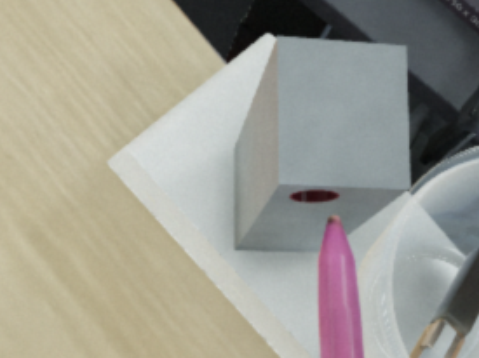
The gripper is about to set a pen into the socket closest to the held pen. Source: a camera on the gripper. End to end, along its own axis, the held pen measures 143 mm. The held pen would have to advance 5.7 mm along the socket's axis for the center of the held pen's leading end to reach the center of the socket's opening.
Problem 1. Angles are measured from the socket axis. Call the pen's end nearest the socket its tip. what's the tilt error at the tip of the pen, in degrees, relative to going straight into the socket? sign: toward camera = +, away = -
-15°

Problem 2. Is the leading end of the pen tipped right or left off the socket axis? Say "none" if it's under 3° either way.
none

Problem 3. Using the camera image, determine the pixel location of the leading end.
(333, 216)

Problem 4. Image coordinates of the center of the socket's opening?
(314, 196)

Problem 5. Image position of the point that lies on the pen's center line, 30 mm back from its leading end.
(339, 319)

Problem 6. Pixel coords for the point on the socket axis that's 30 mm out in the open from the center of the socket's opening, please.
(316, 305)

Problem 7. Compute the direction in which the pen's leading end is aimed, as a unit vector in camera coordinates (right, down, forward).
[-0.01, -0.93, 0.36]

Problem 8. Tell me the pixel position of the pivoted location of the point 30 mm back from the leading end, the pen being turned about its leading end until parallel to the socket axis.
(335, 326)

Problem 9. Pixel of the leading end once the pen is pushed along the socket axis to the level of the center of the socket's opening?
(333, 195)
